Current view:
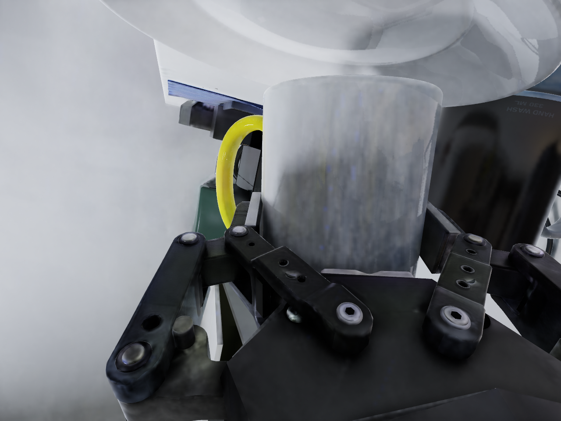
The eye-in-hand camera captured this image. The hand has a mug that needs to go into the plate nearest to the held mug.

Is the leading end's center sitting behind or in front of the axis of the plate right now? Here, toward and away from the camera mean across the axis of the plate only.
in front
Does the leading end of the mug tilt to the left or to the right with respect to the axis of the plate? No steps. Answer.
left
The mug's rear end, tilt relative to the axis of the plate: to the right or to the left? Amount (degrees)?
right, 10.2°
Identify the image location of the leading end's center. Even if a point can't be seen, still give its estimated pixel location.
x=347, y=93
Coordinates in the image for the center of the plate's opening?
x=307, y=58
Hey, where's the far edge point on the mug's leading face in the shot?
x=339, y=105
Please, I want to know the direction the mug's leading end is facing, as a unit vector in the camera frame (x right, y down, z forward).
[0.03, -0.98, -0.22]
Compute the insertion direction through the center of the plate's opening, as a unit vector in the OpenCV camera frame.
[0.21, -0.95, -0.22]
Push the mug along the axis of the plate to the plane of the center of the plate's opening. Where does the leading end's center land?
x=355, y=65
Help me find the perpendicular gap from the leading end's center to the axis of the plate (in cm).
2.35 cm
